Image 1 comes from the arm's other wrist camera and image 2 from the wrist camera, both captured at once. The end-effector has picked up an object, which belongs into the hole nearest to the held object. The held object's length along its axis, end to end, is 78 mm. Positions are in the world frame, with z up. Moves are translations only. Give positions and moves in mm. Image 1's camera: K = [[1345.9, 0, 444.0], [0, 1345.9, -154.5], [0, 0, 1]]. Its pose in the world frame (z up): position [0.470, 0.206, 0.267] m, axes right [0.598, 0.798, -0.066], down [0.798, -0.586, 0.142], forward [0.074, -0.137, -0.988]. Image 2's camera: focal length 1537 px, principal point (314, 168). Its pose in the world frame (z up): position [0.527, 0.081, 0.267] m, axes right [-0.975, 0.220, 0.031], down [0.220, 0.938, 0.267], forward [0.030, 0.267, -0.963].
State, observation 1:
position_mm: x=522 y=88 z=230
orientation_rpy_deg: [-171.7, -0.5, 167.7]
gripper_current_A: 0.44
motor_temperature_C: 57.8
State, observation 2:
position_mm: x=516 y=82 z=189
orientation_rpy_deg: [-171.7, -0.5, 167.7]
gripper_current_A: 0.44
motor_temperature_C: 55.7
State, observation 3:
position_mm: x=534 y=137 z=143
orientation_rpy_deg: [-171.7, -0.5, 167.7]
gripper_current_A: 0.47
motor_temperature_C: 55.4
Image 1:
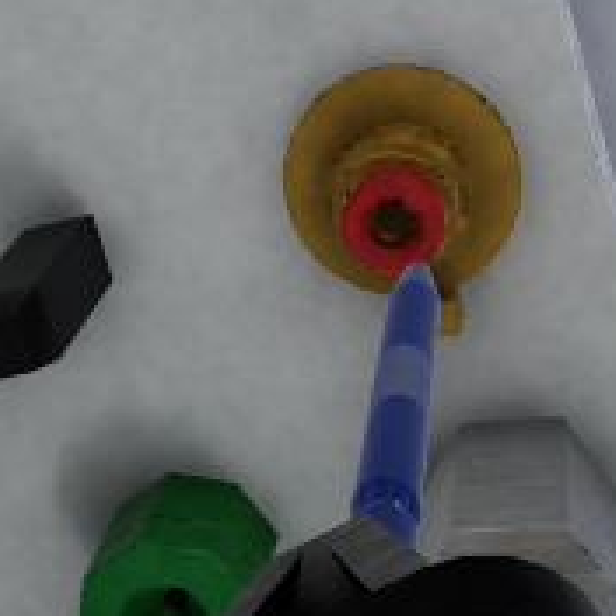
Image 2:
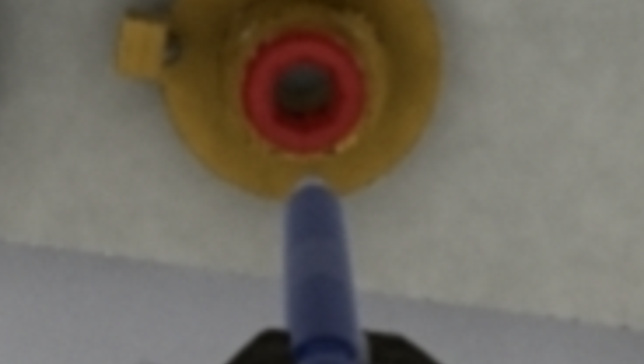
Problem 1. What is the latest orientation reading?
[-171.7, -0.5, 167.7]

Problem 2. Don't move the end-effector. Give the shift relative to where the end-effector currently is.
x=0 y=0 z=0

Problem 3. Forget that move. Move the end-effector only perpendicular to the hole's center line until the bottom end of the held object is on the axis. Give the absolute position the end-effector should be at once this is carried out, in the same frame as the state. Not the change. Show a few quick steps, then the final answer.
Now at x=534 y=137 z=143
Move by x=-1 y=-7 z=0
x: 534 - 1 = 533
y: 137 - 7 = 130
z: 143 + 0 = 143
Answer: x=533 y=130 z=143
